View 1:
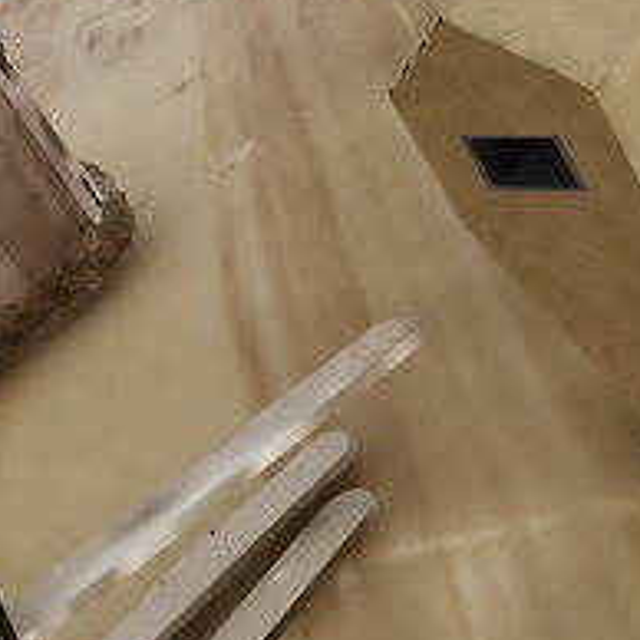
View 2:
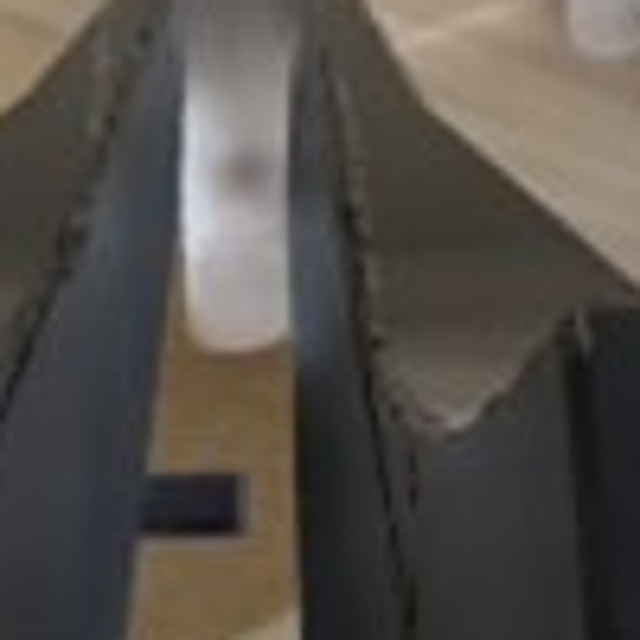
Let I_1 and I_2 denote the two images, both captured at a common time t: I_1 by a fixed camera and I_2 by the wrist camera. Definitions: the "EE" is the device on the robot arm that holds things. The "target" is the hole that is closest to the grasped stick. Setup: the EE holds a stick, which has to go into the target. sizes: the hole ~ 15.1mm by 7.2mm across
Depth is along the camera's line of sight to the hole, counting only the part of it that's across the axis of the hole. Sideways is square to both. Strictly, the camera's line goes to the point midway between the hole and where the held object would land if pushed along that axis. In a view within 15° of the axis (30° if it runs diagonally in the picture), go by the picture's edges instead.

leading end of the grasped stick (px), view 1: (419, 318)
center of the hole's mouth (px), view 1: (522, 163)
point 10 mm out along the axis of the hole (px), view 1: (470, 216)
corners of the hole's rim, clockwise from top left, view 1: (467, 139), (553, 138), (580, 188), (493, 186)
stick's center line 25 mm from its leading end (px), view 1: (251, 448)
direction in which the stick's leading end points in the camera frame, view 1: [0.66, -0.45, 0.60]
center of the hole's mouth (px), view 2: (167, 504)
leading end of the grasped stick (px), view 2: (237, 345)
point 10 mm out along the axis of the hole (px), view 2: (157, 461)
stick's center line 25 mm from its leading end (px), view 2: (237, 231)
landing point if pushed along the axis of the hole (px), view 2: (250, 427)
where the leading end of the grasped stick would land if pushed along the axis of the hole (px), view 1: (508, 224)
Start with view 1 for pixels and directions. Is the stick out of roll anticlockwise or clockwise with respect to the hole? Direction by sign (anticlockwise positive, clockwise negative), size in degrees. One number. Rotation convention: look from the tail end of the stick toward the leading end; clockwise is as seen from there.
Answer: +6
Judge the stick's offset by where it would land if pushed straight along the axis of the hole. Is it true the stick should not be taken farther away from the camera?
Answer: Yes
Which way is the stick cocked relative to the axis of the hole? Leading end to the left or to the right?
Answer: right
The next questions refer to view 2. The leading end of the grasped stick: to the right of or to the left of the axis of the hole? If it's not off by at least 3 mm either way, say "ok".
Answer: right
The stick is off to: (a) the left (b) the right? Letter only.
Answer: b
